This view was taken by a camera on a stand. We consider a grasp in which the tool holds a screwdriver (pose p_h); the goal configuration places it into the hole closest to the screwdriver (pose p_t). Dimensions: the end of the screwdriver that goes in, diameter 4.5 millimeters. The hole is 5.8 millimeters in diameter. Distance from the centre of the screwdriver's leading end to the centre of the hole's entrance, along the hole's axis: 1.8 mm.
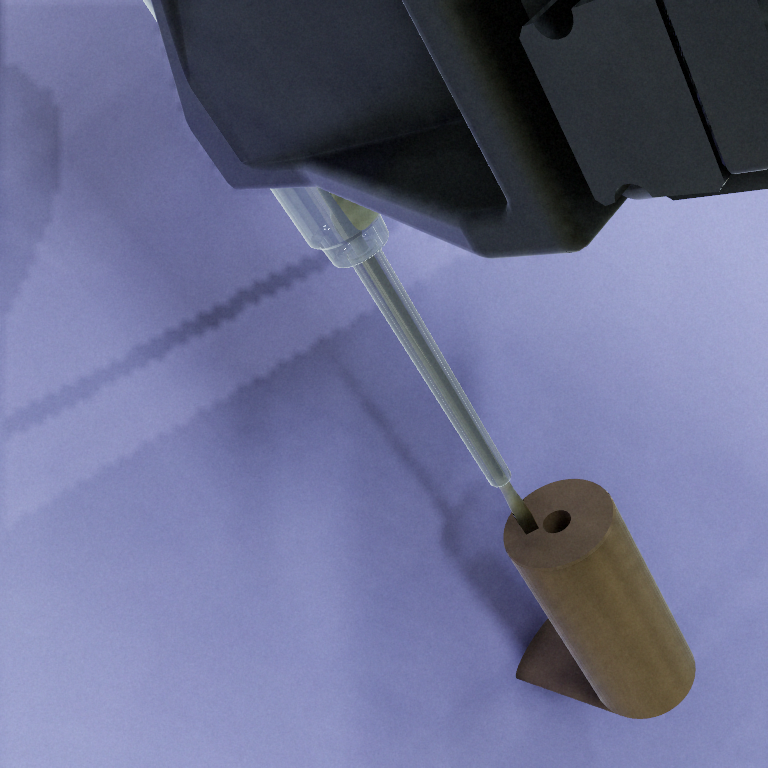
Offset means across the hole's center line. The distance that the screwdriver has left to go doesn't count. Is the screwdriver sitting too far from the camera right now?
No

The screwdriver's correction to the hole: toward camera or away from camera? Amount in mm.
Away from camera, 0.9 mm.

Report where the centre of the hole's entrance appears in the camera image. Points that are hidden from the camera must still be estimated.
(556, 521)

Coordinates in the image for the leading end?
(532, 530)

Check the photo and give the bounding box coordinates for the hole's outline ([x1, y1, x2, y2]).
[542, 510, 570, 533]

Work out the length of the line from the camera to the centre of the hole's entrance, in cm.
16.7 cm

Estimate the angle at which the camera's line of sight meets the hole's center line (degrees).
48

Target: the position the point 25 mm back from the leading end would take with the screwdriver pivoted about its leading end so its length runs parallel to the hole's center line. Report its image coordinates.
(476, 438)

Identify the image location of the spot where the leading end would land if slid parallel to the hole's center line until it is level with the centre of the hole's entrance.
(536, 536)

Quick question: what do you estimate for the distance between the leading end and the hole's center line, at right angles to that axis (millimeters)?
5.0
